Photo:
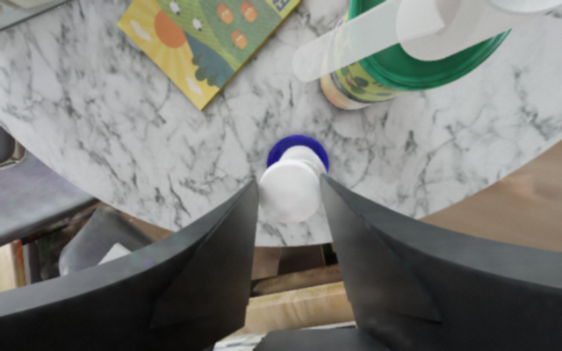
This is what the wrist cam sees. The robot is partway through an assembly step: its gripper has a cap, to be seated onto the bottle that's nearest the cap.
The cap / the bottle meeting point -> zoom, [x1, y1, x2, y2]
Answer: [230, 120, 360, 250]
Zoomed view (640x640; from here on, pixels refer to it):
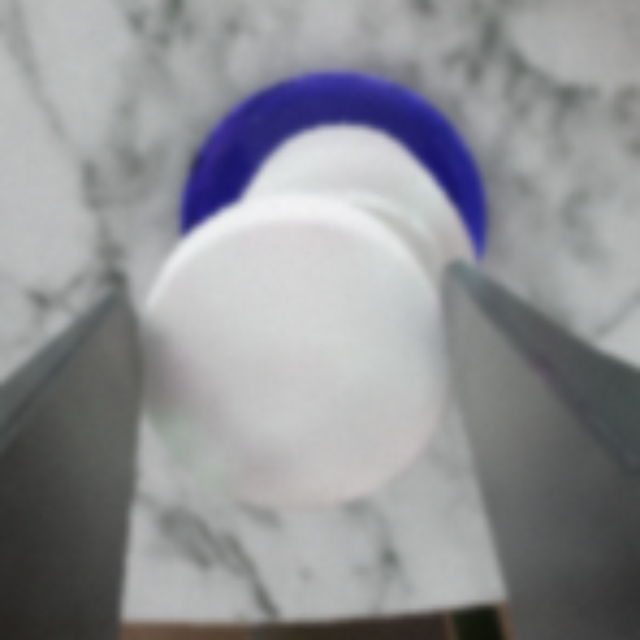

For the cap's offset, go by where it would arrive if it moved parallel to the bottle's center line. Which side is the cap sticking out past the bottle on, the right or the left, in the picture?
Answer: left

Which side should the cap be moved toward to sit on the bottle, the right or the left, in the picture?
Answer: right

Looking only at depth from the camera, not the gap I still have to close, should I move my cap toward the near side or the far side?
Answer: Toward the far side.

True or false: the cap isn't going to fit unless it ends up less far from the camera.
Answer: False

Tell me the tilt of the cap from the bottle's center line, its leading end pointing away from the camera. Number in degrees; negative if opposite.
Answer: -4
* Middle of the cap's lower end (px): (292, 335)
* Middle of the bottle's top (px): (344, 315)
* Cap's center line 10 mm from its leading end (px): (294, 360)
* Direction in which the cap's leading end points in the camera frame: [0.02, -0.31, 0.95]

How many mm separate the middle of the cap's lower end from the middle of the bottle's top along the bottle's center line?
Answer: Hard to tell from this far: probably 11 to 28 mm. A closer look would help.
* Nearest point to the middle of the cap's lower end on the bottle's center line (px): (346, 345)
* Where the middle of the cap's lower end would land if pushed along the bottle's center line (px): (296, 306)
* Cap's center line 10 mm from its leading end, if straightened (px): (290, 356)
